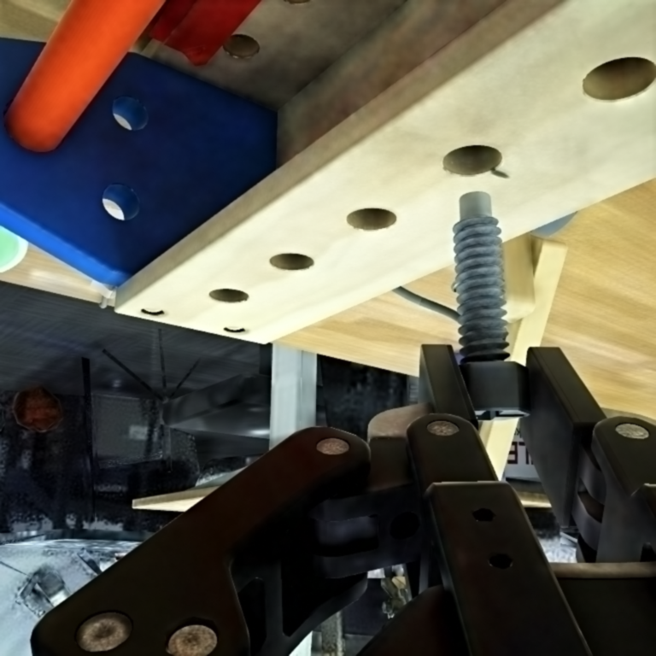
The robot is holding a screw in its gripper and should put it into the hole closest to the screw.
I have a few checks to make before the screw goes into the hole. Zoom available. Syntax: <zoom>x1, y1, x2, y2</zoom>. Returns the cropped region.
<zoom>260, 40, 630, 410</zoom>
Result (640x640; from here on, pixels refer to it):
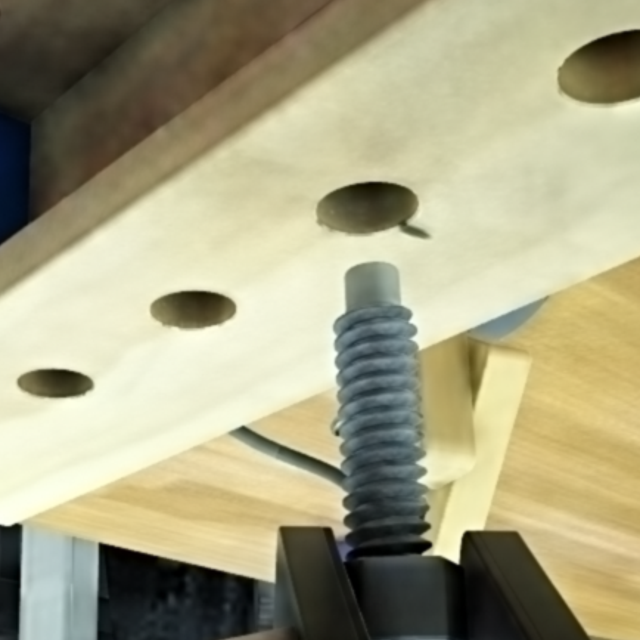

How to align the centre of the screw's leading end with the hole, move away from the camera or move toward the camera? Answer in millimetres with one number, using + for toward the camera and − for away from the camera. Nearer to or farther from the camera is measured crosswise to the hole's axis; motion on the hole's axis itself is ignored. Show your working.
Leading end at [371, 271], hole at [367, 209]
Gap along the axis ≈ 12.8 mm
Pushed straight in, it lands at [366, 187]
Its miss has a component of 22.0 px toward the camera
Scale that way ≈ 3.7 px/mm
Offset = 22.0 / 3.7 = 5.9 mm
=> -5.9

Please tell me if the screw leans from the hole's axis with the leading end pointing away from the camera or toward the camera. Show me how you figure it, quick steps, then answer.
If it were straight, the screw would be seen about 62° from end-on
It's seen about 66° from end-on
Its back end leans 66 - 62 = 4° away from the camera, so its leading end points toward the camera
=> Toward

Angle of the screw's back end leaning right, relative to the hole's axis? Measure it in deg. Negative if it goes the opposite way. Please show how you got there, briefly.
Leading end at [371, 271]
30 mm back along its center line: [384, 486]
If it were straight, that would be at [383, 481]
The difference has a component of 0.9 px right
At about 7.92 px/mm, that's 0.9 / 7.92 = 0.1 mm
Its back end leans asin(0.1 / 30) = 0° that way
=> 0
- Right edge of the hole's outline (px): [419, 204]
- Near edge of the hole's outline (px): [365, 183]
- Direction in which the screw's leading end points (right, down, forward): [-0.01, -0.97, 0.25]
